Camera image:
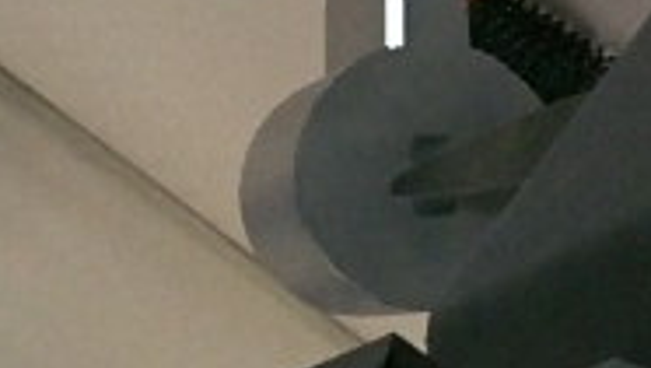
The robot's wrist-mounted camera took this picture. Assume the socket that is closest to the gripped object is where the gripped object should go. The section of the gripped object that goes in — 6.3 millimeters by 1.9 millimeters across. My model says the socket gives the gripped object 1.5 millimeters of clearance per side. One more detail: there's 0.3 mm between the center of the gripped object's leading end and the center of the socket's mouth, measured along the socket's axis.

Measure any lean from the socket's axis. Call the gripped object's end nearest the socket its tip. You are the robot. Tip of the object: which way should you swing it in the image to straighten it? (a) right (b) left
a
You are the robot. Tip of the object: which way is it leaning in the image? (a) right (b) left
b
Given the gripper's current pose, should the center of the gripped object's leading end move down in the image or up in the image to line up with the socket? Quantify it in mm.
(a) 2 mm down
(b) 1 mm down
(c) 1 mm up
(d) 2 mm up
d
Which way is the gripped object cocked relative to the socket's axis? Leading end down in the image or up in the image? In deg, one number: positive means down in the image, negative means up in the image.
5
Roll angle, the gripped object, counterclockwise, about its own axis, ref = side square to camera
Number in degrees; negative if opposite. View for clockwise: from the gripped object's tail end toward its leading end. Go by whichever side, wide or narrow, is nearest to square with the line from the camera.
-28
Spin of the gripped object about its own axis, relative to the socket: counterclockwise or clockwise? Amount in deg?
13° clockwise
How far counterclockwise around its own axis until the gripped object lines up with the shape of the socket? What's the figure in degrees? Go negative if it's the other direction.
13
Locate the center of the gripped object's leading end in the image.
(394,188)
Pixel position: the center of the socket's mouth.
(433,175)
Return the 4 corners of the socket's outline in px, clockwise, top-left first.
(410,134), (453,134), (456,215), (413,217)
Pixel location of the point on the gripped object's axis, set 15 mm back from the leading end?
(461,168)
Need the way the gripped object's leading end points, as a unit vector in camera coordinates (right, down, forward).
[-0.64, 0.16, 0.75]
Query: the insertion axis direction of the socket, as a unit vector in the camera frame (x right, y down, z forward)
[-0.42, 0.09, 0.90]
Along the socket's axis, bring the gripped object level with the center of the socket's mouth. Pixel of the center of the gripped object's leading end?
(394,188)
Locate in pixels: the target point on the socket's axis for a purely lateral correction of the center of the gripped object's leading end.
(433,175)
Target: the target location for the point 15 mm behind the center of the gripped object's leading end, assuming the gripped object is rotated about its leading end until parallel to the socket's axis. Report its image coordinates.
(427,179)
